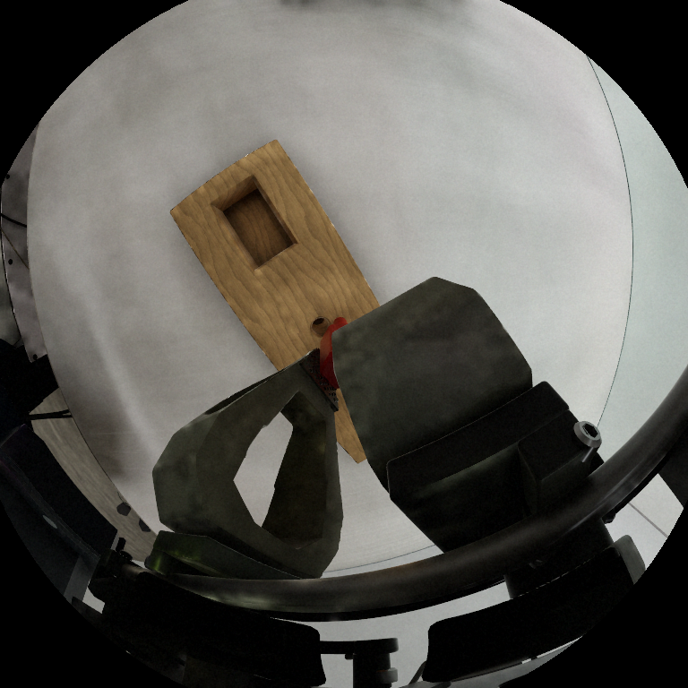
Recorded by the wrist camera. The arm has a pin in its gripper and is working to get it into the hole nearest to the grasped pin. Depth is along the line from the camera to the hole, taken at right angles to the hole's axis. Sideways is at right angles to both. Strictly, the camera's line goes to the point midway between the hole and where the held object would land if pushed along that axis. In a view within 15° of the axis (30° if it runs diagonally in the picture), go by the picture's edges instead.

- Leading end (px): (339, 319)
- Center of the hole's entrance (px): (320, 327)
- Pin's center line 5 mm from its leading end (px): (340, 323)
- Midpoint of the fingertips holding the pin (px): (343, 346)
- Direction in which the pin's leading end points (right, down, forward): [-0.07, -0.49, 0.87]
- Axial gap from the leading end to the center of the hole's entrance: 1.7 mm
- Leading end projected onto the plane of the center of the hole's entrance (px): (339, 318)
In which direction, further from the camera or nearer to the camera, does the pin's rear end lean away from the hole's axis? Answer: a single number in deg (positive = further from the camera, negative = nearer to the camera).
7
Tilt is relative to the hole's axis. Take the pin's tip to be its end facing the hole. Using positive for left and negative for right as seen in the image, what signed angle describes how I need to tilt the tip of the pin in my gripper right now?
11°
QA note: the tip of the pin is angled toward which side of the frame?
Right
